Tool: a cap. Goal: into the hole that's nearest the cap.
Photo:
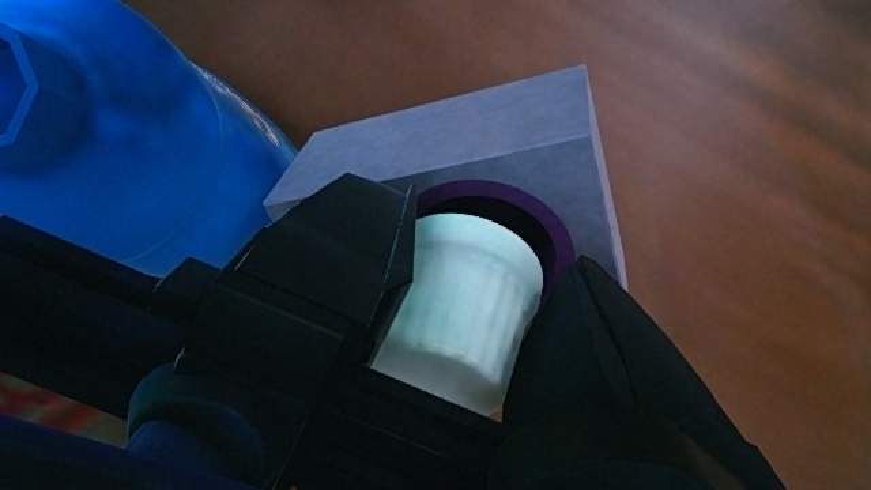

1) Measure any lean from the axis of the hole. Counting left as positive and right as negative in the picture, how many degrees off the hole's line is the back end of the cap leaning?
3°
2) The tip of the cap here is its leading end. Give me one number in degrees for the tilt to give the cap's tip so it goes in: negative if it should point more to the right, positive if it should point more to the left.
+3°
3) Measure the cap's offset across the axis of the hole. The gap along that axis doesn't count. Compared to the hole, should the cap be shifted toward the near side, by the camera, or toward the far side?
Toward the far side, 2.6 mm.
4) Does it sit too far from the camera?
No.
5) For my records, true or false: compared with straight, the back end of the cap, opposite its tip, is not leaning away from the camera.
False
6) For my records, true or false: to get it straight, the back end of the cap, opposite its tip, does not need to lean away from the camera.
True
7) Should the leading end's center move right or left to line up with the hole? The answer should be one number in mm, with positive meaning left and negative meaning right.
-1.9
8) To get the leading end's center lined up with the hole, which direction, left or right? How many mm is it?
1.9 mm right
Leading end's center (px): (466, 266)
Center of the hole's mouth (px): (479, 261)
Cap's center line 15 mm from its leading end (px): (447, 338)
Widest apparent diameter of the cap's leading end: 154 px
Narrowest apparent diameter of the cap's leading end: 99 px
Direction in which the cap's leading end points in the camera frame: [0.24, -0.72, 0.66]
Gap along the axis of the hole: 5.2 mm
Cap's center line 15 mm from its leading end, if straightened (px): (454, 327)
